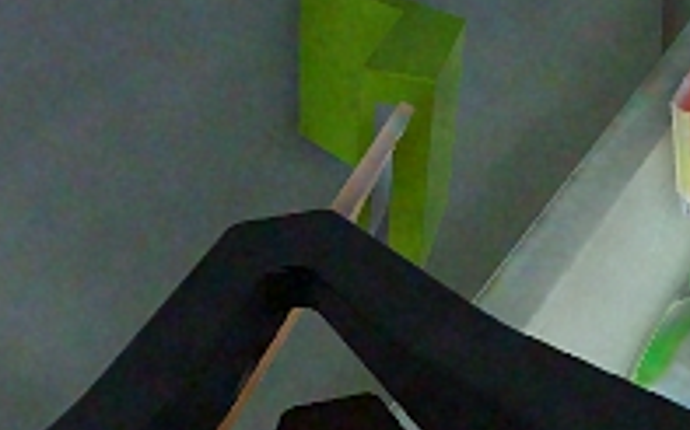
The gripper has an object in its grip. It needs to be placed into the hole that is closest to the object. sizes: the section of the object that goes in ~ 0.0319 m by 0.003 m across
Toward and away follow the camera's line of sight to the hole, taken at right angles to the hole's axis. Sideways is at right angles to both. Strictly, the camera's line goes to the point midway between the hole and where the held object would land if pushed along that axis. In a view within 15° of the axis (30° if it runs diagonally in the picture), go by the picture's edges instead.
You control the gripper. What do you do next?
Twist the object 20.9° anticlockwise, as seen from its back end. Shift the object 2.5 mm to the right and 4.5 mm away from the viewer. Then push it straight in.

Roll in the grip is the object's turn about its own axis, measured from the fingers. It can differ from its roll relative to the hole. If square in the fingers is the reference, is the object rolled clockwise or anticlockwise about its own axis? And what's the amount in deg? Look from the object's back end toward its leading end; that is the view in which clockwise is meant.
27.7° clockwise
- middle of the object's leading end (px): (375, 166)
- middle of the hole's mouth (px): (381, 183)
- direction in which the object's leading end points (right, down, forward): [0.34, -0.39, 0.85]
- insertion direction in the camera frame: [0.31, -0.41, 0.86]
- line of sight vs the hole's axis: 37.5°
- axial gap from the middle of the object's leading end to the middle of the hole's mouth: 2.1 mm
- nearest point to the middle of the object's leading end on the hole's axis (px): (378, 189)
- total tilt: 2.0°
